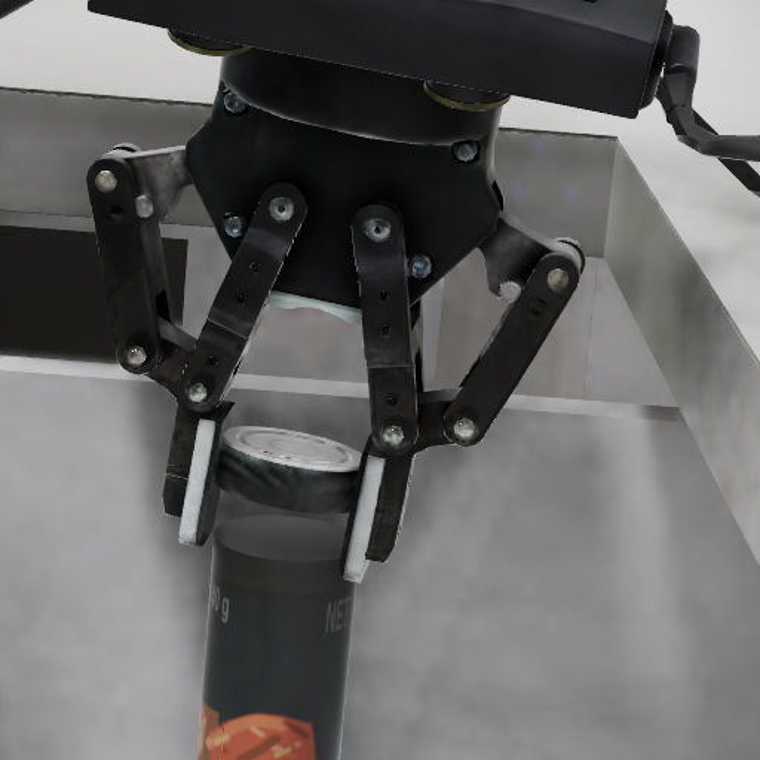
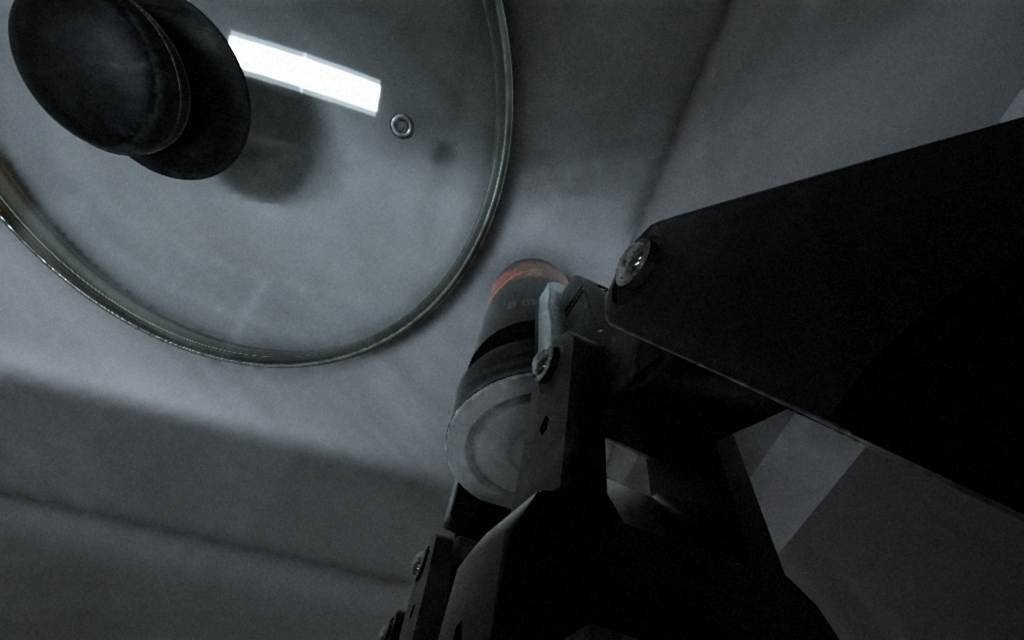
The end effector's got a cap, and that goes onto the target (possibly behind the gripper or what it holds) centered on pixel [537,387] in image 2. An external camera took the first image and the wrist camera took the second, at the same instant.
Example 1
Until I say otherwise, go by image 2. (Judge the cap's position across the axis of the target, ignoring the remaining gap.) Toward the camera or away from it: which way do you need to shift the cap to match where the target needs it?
Away
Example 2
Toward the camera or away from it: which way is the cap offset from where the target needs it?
Toward
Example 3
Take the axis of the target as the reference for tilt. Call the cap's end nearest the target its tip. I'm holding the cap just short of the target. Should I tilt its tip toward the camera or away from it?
Away from the camera.
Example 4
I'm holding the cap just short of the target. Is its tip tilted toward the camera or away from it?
Toward the camera.
